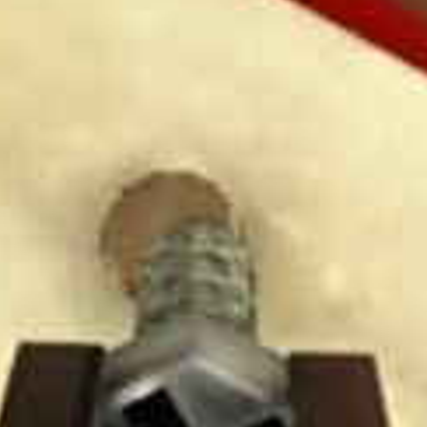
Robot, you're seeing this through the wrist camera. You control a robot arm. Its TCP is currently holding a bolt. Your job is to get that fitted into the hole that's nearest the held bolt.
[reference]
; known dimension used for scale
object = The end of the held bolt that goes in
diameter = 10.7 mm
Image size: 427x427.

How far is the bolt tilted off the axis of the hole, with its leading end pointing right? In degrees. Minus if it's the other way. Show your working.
Leading end at [197, 245]
30 mm back along its center line: [195, 365]
If it were straight, that would be at [220, 299]
The difference has a component of 25.1 px left
At about 11.75 px/mm, that's 25.1 / 11.75 = 2.1 mm
Its tail end leans asin(2.1 / 30) = 4° that way, so its leading end points right
Answer: 4
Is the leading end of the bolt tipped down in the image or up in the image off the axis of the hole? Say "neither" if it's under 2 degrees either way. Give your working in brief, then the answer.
Leading end at [197, 245]
30 mm back along its center line: [195, 365]
If it were straight, that would be at [220, 299]
The difference has a component of 67.1 px down in the image
At about 11.57 px/mm, that's 67.1 / 11.57 = 5.8 mm
Its tail end leans asin(5.8 / 30) = 11° that way, so its leading end points up in the image
Answer: up
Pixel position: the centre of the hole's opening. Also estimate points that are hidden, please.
[172, 240]
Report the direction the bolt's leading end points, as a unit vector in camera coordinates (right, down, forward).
[0.02, -0.32, 0.95]
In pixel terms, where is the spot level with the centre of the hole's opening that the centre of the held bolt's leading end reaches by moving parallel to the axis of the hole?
[195, 241]
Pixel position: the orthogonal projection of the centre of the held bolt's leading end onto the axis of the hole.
[173, 244]
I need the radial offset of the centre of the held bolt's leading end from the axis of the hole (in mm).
2.4 mm
